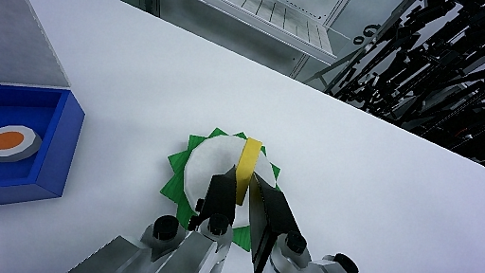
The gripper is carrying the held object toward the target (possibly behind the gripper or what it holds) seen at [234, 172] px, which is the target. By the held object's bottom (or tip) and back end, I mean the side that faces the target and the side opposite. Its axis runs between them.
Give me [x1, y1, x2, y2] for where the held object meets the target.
[150, 93, 330, 273]
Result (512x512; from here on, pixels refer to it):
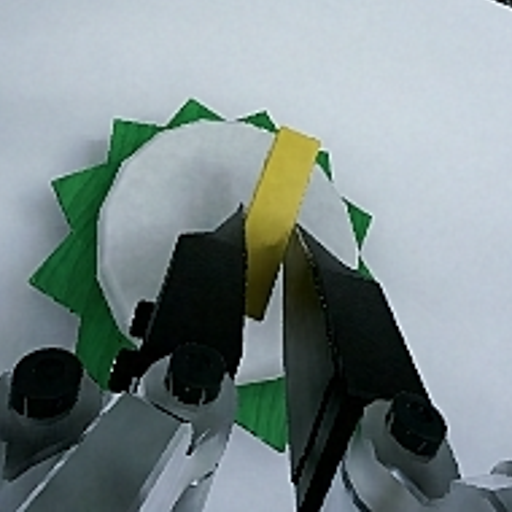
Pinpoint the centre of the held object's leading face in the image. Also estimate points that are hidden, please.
(264,223)
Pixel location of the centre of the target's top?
(242,226)
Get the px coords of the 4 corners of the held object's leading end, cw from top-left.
(273,138), (311,154), (254,324), (209,305)
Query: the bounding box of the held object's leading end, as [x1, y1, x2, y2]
[209, 138, 311, 324]
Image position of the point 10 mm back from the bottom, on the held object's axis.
(272,214)
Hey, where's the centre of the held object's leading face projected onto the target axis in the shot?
(264,199)
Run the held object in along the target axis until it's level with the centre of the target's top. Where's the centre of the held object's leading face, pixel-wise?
(241,249)
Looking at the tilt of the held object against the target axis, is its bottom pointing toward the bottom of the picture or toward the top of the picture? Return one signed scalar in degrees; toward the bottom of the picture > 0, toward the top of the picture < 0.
-11
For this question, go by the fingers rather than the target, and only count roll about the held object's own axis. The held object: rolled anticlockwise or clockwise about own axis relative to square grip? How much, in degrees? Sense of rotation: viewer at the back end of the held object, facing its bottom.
8° clockwise
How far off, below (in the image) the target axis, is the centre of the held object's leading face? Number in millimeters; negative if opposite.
7
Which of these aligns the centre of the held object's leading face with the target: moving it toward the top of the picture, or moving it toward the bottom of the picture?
up
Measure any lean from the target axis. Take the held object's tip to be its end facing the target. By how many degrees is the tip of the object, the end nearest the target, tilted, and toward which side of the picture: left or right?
9° to the right
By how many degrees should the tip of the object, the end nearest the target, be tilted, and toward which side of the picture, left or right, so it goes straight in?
9° to the left
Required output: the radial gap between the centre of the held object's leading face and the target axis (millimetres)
7
